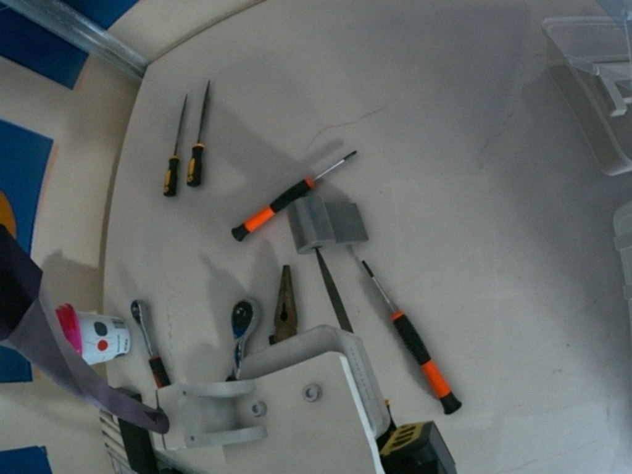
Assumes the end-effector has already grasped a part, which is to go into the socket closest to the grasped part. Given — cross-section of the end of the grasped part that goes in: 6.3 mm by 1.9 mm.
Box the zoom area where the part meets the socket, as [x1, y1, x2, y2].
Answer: [260, 210, 360, 310]
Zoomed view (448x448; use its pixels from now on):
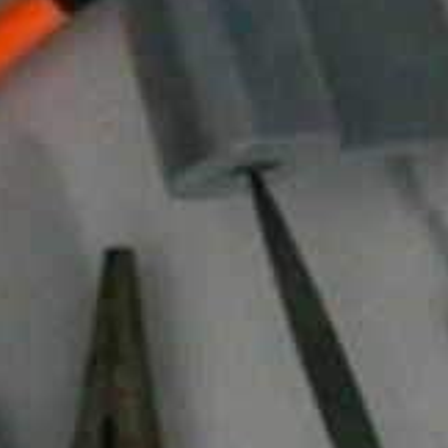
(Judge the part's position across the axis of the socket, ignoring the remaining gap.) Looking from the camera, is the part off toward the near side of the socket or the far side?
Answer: Near side
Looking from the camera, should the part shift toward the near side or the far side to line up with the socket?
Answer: Far side
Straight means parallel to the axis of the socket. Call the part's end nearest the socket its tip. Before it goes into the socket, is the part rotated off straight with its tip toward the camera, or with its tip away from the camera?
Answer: It's rotated with its tip away from the camera.
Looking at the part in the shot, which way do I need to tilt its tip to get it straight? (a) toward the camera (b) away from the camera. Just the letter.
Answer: a
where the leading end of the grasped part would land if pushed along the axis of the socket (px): (249, 160)
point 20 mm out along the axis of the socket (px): (288, 282)
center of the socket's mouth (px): (254, 168)
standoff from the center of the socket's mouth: 2.3 mm
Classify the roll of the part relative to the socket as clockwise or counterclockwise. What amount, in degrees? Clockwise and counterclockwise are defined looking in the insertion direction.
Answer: Can't tell exactly from this view: somewhere between 15° clockwise and 18° counterclockwise. A closer look or another angle would help.
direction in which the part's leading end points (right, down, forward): [-0.32, -0.84, 0.43]
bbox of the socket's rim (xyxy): [224, 160, 284, 176]
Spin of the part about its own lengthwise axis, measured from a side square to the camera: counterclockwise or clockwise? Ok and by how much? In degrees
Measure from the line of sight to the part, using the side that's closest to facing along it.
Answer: Hard to tell from this view: somewhere between 59° clockwise and 26° clockwise. I'd look again from closer, or from another side.
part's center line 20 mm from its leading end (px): (294, 284)
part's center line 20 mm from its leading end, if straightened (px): (288, 291)
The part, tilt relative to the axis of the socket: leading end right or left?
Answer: left
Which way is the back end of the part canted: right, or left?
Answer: It's canted right.
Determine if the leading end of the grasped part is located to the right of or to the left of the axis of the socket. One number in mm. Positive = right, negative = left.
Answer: -0.4
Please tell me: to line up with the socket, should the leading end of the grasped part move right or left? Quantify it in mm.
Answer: 0.4 mm right
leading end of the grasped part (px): (253, 173)
